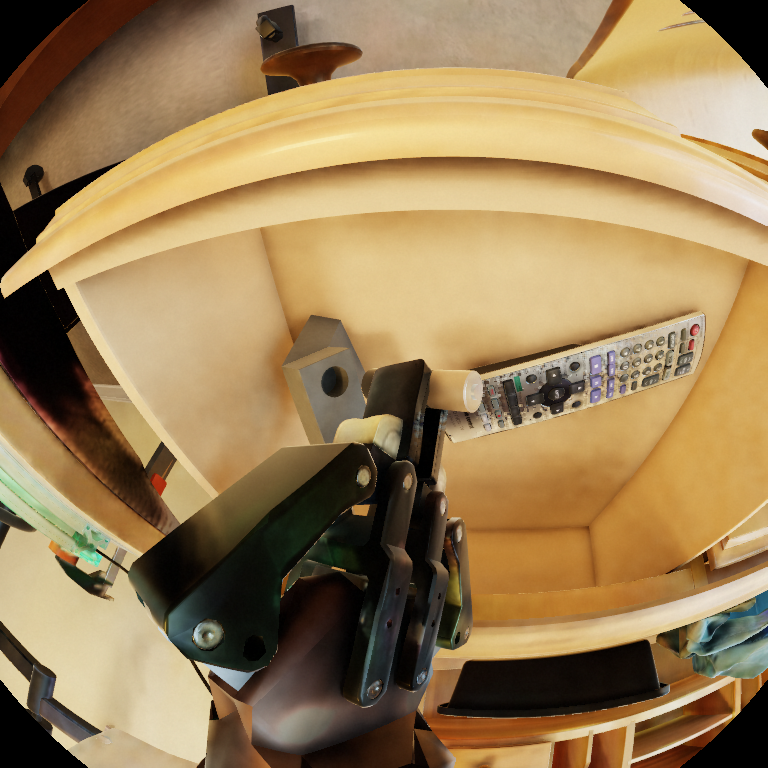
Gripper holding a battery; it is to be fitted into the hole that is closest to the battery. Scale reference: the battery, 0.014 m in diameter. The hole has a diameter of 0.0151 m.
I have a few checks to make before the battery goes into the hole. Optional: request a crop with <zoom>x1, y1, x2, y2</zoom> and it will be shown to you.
<zoom>270, 260, 510, 500</zoom>
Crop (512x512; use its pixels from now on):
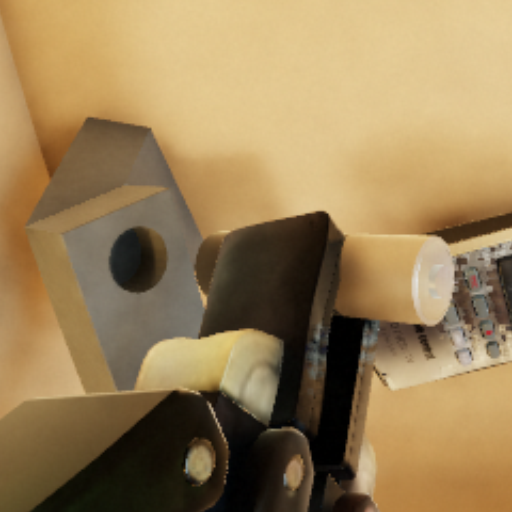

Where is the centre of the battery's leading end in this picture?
(219, 266)

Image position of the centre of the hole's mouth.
(139, 259)

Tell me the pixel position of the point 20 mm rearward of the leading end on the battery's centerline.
(298, 271)

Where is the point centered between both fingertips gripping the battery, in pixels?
(304, 264)

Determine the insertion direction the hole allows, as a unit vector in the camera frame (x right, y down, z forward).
[-0.61, -0.11, 0.78]

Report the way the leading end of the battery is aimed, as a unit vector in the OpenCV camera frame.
[-0.73, -0.05, 0.68]

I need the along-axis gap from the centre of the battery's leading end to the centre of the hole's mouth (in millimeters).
25.9

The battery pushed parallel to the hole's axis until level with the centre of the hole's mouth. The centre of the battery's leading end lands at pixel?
(153, 253)

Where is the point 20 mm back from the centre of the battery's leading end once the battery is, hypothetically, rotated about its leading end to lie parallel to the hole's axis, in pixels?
(286, 279)

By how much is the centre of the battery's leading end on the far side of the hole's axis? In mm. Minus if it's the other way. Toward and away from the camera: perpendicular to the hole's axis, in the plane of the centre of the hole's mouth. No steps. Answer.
3.3

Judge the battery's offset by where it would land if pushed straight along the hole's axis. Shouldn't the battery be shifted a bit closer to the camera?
Yes

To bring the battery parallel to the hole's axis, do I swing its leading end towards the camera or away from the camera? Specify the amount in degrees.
8° away
